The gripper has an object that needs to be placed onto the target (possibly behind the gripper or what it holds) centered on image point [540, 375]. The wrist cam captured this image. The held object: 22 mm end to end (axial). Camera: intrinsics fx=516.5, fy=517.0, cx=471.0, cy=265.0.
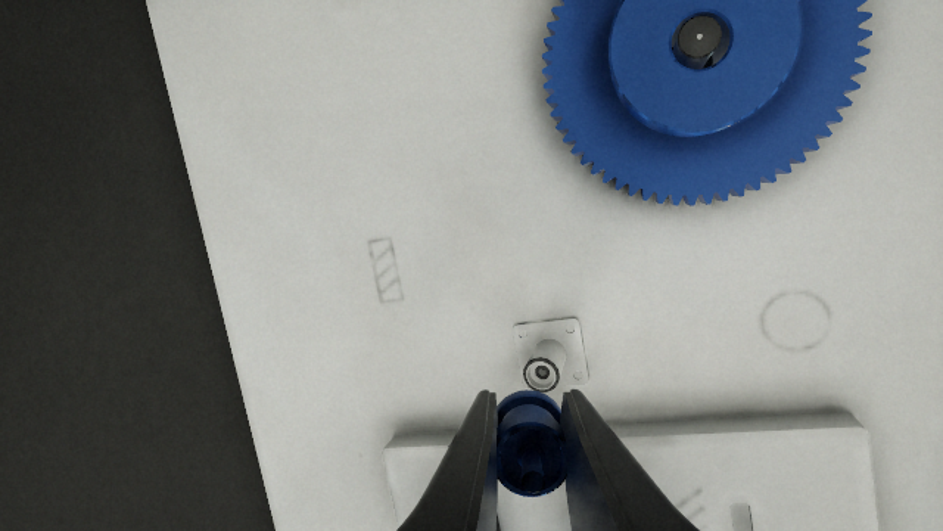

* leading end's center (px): [527, 424]
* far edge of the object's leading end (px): [515, 456]
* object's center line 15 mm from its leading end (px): [531, 461]
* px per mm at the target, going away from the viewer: 4.1
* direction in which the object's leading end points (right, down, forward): [0.07, -0.11, 0.99]
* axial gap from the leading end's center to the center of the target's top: 19 mm
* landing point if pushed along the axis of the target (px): [542, 387]
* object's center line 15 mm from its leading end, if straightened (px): [512, 464]
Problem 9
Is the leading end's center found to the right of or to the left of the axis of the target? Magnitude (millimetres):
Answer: 1 mm right
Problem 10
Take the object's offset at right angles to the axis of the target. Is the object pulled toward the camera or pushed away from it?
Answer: pushed
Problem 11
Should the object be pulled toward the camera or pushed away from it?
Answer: pulled
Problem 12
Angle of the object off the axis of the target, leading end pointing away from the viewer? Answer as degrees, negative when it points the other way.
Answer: 7
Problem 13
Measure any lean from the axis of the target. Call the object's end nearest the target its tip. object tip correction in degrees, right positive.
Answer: 11
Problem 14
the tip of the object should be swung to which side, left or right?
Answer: right
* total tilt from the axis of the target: 13 degrees
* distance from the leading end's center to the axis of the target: 3 mm
